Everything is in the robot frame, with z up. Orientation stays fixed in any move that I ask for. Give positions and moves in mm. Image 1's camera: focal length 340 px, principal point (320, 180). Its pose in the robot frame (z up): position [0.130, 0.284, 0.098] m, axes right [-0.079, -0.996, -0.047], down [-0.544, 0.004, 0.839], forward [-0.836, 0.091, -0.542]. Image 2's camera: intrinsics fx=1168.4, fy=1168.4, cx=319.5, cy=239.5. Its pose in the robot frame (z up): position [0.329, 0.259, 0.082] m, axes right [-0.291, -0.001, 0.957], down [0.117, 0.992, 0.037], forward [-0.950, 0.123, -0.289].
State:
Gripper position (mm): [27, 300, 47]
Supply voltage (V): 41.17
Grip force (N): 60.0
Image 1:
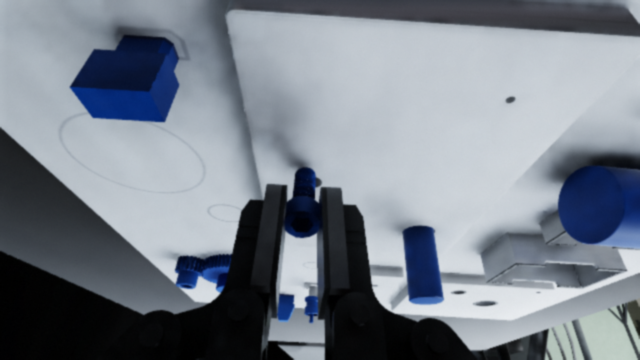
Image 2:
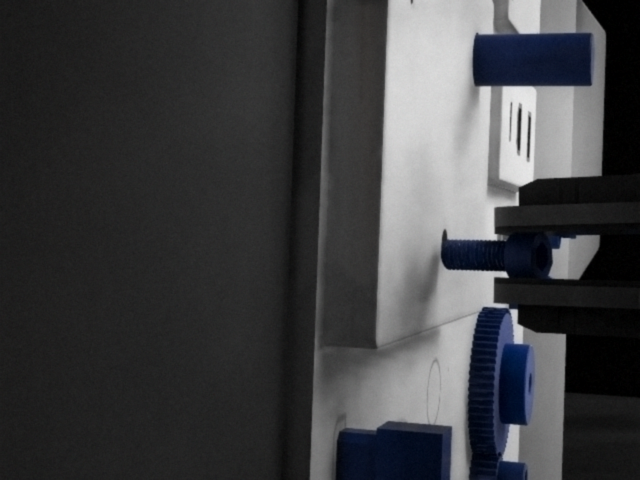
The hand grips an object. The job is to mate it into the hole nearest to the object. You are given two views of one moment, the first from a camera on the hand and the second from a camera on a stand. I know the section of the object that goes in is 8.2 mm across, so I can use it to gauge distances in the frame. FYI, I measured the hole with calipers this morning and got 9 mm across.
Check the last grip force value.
60.0 N
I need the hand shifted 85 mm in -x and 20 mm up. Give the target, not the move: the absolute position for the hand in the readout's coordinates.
[-58, 300, 67]
